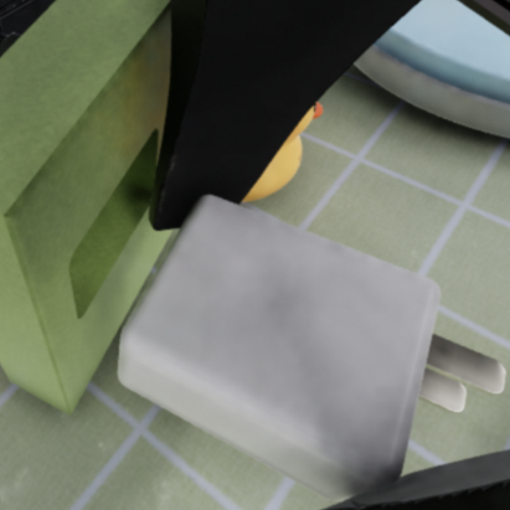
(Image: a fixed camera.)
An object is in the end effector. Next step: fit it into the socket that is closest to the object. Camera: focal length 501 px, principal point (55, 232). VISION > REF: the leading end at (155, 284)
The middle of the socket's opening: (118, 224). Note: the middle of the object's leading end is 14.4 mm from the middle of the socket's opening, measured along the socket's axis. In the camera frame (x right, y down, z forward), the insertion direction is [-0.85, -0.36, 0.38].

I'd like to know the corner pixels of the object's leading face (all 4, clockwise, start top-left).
(199, 188), (184, 248), (112, 378), (115, 335)
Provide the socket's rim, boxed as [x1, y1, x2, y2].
[67, 122, 159, 323]
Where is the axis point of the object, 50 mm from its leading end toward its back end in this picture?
(380, 389)
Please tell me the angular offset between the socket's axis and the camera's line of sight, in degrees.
74°
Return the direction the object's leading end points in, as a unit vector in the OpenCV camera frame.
[-0.85, -0.39, 0.35]
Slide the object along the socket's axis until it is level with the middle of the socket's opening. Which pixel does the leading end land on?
(102, 261)
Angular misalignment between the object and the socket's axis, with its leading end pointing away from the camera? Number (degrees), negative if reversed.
-2
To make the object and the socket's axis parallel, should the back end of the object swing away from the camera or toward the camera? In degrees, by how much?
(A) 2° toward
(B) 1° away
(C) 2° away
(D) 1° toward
A
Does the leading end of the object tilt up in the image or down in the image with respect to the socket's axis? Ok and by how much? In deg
up, 2°
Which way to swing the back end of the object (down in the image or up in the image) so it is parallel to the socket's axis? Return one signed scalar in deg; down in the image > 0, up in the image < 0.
-2
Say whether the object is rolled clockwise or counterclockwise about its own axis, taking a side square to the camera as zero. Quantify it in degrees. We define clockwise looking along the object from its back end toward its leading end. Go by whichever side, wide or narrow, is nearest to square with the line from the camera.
clockwise, 28°
